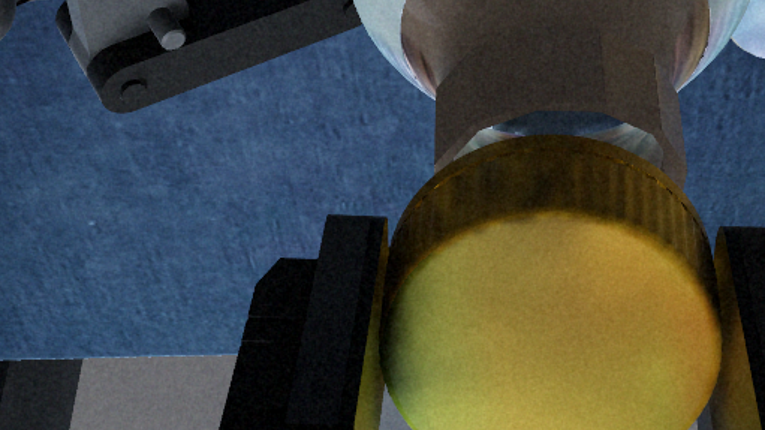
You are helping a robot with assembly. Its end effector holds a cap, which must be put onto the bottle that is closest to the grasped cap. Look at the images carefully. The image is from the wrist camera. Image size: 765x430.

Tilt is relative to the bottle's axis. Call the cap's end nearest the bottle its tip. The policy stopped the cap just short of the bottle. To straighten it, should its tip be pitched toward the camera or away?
Its tip should be pitched toward the camera.
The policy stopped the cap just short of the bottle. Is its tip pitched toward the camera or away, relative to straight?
Its tip is pitched away from the camera.
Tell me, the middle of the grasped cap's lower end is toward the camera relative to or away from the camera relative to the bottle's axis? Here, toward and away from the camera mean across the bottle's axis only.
Toward
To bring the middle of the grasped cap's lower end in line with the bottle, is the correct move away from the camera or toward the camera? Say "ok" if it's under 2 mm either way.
Away
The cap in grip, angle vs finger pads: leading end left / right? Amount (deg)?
0 deg
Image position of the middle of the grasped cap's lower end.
[550, 274]
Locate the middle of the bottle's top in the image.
[559, 189]
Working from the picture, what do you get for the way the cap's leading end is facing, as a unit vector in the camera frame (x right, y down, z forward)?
[-0.01, -0.47, 0.88]
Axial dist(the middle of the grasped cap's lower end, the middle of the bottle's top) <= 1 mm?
No
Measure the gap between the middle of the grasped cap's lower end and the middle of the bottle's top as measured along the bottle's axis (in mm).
18.2 mm
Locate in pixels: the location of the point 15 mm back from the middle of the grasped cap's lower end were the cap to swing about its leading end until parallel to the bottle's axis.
[554, 380]
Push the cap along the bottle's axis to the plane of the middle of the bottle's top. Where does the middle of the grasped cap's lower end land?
[544, 160]
